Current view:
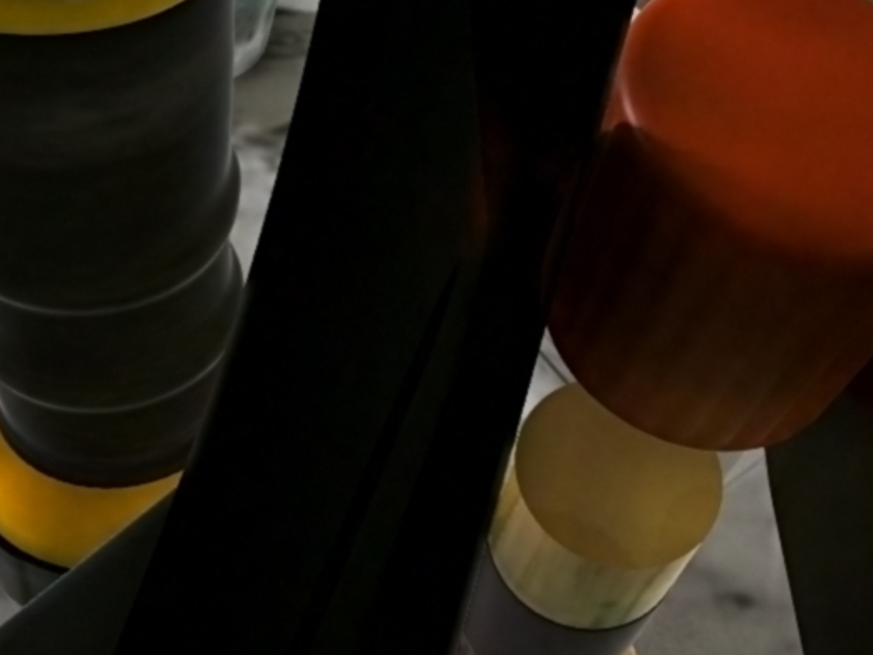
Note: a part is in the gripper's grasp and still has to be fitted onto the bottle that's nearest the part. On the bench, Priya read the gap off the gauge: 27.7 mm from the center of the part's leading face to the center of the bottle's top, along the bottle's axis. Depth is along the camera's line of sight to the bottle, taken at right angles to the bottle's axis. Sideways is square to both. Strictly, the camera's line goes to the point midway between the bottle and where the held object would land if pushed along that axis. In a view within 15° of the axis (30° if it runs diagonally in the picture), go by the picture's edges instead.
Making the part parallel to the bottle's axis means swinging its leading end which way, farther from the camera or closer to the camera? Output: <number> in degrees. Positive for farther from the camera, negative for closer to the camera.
-5
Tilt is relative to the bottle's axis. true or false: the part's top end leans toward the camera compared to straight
true
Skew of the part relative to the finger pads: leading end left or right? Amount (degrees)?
Left, 1 degree
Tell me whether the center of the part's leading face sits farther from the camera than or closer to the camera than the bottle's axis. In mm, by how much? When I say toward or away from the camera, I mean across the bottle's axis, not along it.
Closer, 2.3 mm
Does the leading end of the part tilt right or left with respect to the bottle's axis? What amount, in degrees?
Left, 2 degrees
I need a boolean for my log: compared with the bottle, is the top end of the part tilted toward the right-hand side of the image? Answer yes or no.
yes
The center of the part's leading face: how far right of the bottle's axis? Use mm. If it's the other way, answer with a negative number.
-0.5
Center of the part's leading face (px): x=697, y=304
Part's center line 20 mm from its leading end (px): x=806, y=121
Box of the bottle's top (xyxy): [514, 377, 722, 568]
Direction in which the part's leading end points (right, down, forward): [-0.23, 0.54, 0.81]
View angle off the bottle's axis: 33 degrees
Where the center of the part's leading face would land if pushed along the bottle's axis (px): x=606, y=483
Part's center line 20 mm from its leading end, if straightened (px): x=802, y=99
